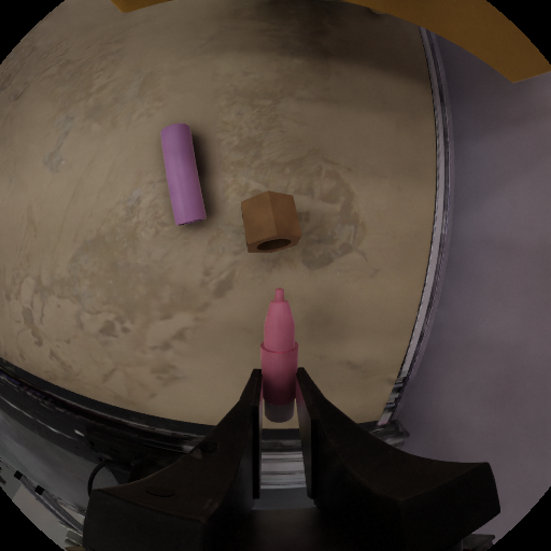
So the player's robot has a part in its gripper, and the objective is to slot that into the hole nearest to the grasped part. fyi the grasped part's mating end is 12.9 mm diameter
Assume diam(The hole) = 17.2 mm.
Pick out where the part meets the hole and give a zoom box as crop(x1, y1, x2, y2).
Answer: crop(180, 190, 370, 380)
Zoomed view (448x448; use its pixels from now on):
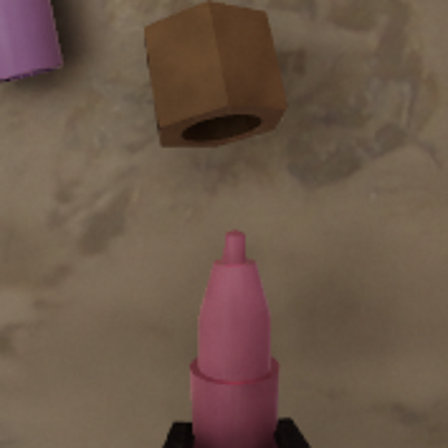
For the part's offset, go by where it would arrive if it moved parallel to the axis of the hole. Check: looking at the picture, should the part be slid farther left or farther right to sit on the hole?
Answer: Farther right
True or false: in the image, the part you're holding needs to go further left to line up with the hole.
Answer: False
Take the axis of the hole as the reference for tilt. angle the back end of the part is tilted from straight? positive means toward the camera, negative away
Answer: -15°
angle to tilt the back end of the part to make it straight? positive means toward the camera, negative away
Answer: +15°
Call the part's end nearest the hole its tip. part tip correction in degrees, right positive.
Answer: -10
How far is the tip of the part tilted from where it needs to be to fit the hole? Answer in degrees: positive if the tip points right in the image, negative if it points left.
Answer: +10°
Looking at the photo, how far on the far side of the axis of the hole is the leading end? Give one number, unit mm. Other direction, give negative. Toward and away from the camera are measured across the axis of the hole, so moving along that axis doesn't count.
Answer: 5
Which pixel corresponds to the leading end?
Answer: (234, 229)
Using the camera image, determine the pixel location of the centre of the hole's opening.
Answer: (221, 128)
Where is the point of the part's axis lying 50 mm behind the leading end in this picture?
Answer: (234, 438)
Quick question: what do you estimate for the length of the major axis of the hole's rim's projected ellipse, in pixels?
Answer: 82 px
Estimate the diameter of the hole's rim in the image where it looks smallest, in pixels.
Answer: 23 px
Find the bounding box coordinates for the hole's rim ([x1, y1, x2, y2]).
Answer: [180, 114, 261, 141]
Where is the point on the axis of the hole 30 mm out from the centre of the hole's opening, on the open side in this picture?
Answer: (247, 271)
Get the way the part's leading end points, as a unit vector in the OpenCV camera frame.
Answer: [0.00, -0.99, -0.12]
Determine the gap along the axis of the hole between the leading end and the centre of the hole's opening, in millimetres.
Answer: 21 mm
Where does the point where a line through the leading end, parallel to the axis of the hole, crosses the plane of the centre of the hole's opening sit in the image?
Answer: (217, 135)
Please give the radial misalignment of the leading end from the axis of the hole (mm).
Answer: 5 mm
